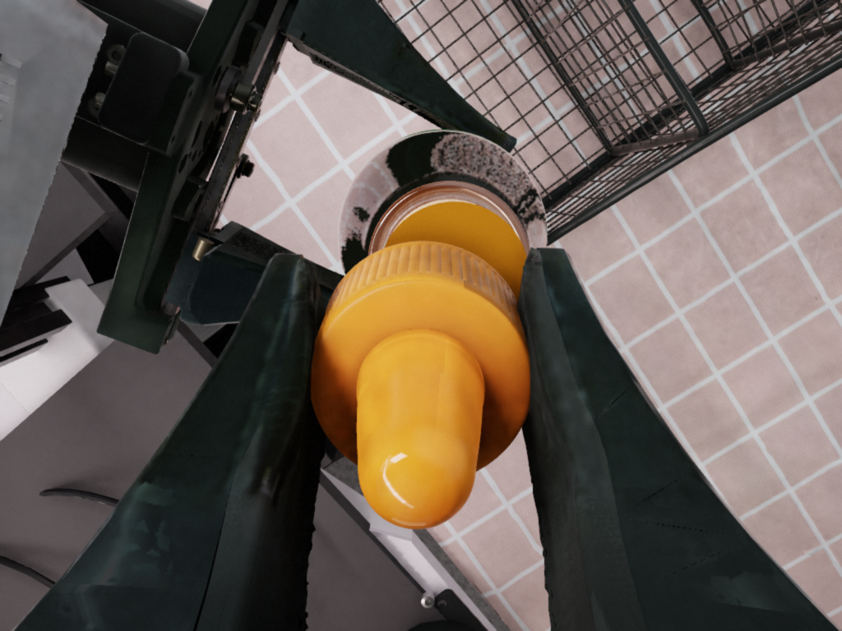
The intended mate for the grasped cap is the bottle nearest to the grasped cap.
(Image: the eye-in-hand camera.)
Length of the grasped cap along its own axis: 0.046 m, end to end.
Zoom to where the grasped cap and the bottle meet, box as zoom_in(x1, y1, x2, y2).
zoom_in(180, 100, 630, 550)
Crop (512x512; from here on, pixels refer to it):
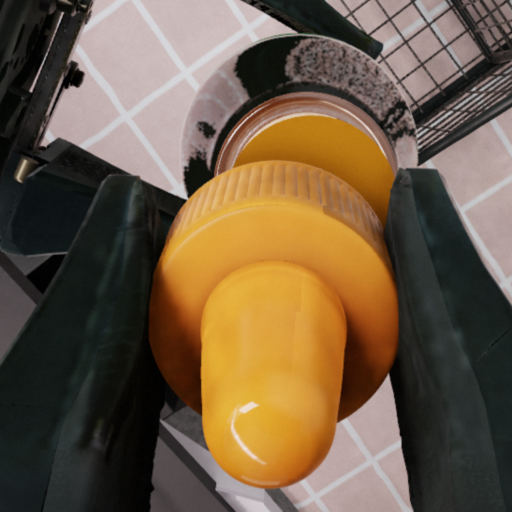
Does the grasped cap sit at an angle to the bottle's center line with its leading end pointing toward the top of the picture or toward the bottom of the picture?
up
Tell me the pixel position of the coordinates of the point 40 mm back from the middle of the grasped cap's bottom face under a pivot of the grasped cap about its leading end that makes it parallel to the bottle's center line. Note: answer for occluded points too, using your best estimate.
(274, 377)
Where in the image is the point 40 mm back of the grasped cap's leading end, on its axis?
(267, 416)
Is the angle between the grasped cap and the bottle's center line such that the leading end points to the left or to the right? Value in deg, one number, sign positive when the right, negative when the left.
1
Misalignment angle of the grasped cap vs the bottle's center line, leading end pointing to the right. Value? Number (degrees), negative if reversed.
1
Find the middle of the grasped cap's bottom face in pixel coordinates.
(276, 272)
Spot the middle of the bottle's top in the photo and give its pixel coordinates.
(311, 202)
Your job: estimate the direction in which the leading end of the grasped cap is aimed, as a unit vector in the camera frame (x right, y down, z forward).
[0.02, -0.29, 0.96]
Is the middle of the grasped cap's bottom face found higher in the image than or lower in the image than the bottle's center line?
lower
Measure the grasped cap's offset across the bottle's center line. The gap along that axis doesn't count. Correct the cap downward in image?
No
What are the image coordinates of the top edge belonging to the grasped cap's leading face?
(276, 159)
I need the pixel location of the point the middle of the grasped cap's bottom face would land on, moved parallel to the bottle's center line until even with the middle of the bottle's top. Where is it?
(276, 259)
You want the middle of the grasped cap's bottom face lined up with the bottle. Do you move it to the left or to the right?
right
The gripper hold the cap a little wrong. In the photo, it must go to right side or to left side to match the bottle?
Right side
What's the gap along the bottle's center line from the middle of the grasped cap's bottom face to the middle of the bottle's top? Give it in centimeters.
Hard to tell when looking along the axis: about 0.60 to 1.90 cm. A side view would settle it.
